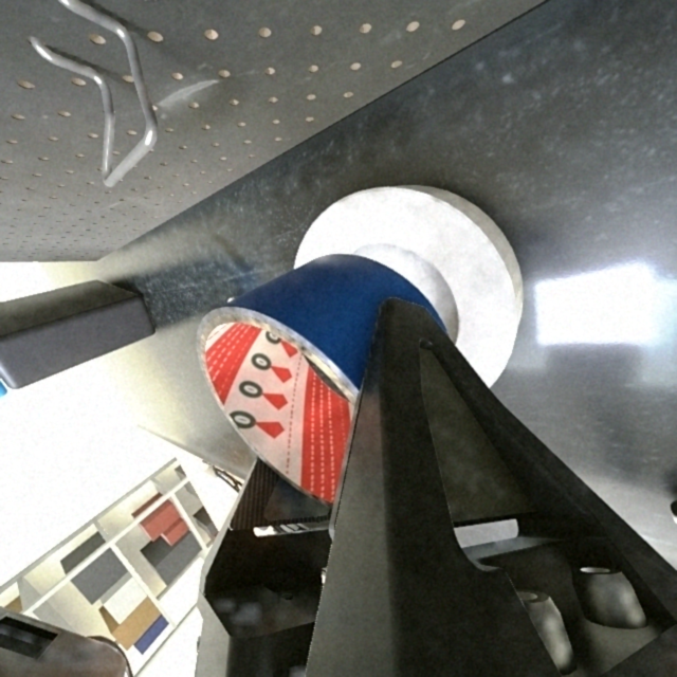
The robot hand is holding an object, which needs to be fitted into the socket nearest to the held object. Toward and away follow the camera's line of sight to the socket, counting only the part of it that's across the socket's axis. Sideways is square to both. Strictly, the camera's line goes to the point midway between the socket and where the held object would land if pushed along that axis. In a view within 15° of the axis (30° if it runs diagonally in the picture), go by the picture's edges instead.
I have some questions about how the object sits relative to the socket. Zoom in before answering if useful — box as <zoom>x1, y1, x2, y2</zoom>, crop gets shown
<zoom>230, 110, 630, 510</zoom>
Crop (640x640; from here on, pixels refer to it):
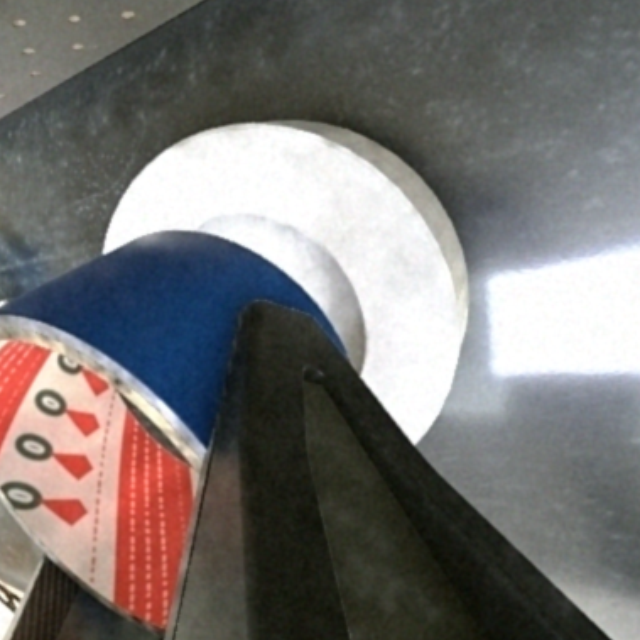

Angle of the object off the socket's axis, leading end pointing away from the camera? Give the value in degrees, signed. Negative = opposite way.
-4

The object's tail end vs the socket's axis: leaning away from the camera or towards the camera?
away

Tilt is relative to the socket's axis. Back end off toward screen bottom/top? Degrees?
Toward screen bottom, 3°

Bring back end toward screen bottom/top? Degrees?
Toward screen top, 3°

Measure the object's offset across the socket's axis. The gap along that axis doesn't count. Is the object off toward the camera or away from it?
toward

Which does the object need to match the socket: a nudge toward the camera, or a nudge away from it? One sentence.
It needs a nudge away from the camera.

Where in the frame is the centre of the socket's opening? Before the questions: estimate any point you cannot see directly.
(241, 333)

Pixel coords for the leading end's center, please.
(202, 380)

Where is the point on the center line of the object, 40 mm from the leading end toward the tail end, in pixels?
(108, 475)

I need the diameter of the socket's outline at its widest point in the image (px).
240 px

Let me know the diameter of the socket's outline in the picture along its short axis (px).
202 px

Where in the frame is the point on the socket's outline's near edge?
(331, 255)

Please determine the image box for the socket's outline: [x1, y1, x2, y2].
[146, 211, 365, 435]

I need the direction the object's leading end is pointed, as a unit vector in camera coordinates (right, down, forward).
[0.56, -0.49, 0.67]

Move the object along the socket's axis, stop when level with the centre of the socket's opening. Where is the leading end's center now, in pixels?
(265, 326)

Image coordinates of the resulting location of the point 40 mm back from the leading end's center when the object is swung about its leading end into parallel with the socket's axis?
(107, 464)

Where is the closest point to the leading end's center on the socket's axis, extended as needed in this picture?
(176, 387)

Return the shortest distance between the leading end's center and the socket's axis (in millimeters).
10 mm
